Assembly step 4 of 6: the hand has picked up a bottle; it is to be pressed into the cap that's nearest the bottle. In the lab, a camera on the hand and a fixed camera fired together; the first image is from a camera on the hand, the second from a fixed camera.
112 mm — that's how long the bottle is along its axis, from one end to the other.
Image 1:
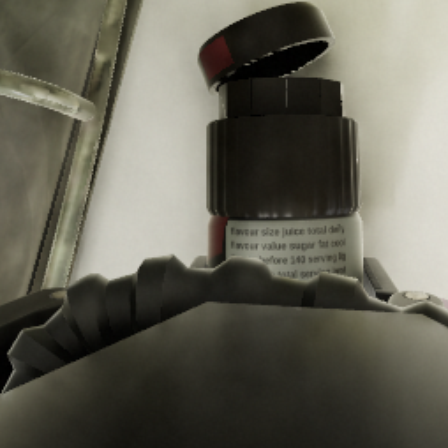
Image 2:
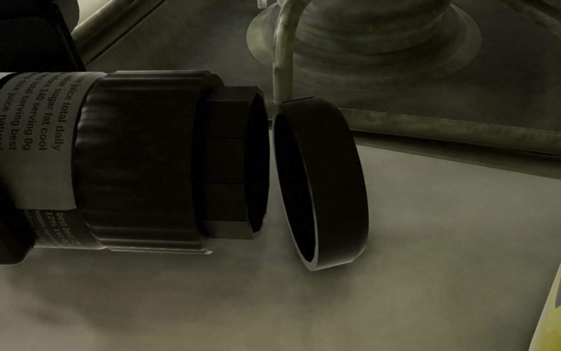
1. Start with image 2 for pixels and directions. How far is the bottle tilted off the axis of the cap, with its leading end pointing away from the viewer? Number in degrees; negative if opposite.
-17.6
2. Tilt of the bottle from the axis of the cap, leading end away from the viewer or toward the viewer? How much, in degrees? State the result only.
17.6 degrees toward
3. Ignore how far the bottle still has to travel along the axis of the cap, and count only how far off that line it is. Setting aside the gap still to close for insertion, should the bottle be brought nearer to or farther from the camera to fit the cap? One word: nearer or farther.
farther
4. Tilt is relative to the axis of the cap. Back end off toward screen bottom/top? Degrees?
Toward screen top, 12.5°
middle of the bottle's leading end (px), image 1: [281, 86]
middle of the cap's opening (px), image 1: [272, 68]
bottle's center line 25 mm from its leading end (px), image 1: [283, 175]
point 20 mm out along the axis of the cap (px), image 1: [298, 128]
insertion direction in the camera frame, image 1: [-0.38, -0.91, 0.17]
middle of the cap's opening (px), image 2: [293, 187]
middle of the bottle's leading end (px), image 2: [258, 163]
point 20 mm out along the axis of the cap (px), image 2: [212, 204]
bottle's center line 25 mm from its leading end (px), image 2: [155, 161]
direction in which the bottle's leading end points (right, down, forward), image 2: [0.99, 0.02, -0.14]
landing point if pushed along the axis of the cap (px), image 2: [291, 157]
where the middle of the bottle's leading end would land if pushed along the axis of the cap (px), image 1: [271, 61]
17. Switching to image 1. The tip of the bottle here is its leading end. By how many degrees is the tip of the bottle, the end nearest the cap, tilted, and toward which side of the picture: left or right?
21.5° to the right
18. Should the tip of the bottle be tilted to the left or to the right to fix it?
The tip should be tilted to the left.
